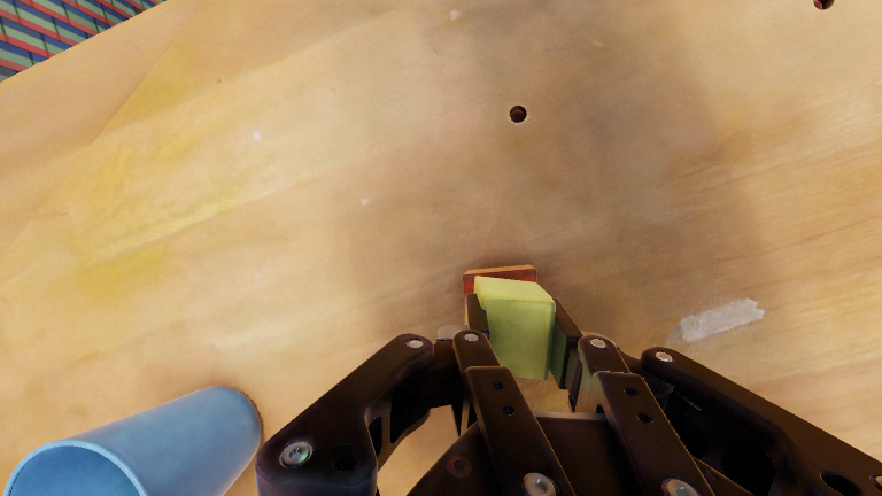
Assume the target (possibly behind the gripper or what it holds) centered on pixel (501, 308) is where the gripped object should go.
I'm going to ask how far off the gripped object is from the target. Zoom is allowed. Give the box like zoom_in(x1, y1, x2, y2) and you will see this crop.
zoom_in(420, 230, 580, 390)
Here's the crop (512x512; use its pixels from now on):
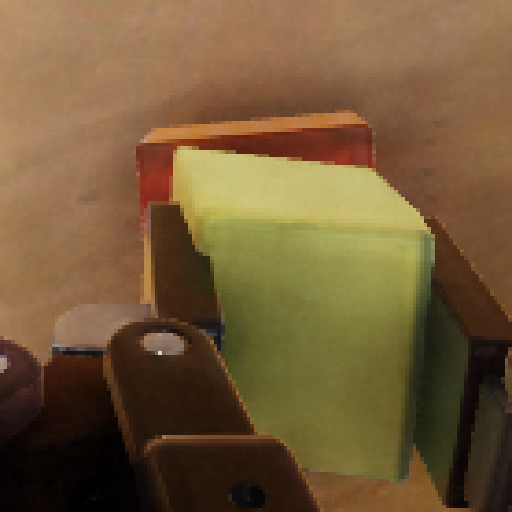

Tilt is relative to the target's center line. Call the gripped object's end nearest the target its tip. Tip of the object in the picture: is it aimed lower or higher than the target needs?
higher

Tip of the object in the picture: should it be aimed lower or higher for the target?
lower

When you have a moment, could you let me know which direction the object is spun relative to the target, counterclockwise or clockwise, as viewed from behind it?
Clockwise

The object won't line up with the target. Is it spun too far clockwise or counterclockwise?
It's spun 9.1° too far clockwise.

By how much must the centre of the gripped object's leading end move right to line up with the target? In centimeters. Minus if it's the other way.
-0.1

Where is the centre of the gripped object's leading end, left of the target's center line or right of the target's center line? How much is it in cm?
Right, 0.1 cm

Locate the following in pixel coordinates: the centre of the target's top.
(261, 251)

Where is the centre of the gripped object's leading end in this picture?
(266, 259)

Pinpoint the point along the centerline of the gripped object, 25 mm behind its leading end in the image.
(277, 334)

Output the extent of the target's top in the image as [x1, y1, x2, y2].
[130, 122, 396, 376]

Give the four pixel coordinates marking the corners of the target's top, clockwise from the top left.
(130, 143), (372, 122), (396, 362), (153, 376)

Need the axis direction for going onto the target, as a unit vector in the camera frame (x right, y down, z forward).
[0.14, -0.02, 0.99]

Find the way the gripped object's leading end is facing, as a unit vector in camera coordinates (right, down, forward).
[0.11, -0.21, 0.97]

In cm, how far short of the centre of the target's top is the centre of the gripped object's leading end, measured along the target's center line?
Can't tell exactly when looking along the axis: about 0.1 to 2 cm. A side view would settle it.

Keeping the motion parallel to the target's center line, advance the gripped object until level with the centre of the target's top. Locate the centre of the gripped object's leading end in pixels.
(265, 251)

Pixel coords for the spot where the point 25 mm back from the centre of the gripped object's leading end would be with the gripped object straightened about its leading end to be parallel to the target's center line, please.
(272, 297)
